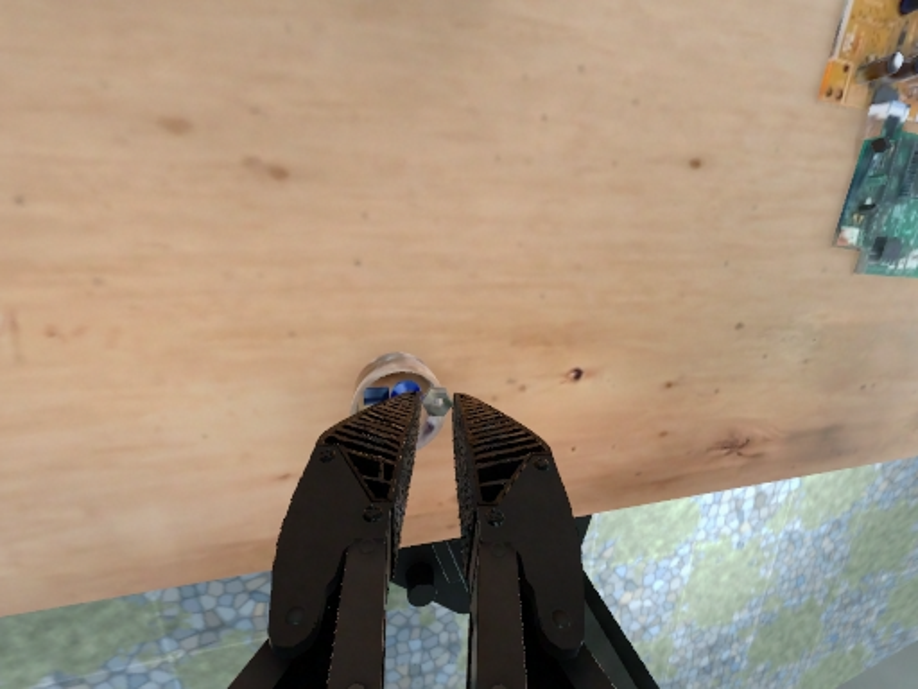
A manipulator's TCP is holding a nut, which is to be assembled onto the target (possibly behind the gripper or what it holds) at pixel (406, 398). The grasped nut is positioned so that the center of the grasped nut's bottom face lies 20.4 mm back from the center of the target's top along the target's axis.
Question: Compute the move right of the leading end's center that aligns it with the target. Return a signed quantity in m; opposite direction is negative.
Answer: -0.0133

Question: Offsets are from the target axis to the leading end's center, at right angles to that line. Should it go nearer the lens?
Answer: No

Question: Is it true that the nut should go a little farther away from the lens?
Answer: Yes

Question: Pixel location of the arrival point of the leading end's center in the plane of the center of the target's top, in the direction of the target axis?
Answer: [430, 382]

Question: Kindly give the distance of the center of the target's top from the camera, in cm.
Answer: 17.9 cm

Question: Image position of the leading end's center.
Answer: [437, 398]

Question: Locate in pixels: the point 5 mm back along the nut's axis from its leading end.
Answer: [437, 404]

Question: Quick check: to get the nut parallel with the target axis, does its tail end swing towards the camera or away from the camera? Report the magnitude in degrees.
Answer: Unclear from this view: somewhere between 28° towards and 11° away. A closer look or another angle would help.

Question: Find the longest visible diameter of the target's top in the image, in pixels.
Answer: 33

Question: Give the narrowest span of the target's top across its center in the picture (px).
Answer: 30

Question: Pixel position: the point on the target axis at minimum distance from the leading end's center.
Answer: [410, 417]

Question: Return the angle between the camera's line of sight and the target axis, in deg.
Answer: 24

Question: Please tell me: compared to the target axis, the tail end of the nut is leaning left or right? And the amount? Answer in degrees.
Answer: Can't tell exactly from this view: somewhere between 19° left and 19° right. A closer look or another angle would help.

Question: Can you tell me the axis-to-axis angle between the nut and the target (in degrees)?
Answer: 11
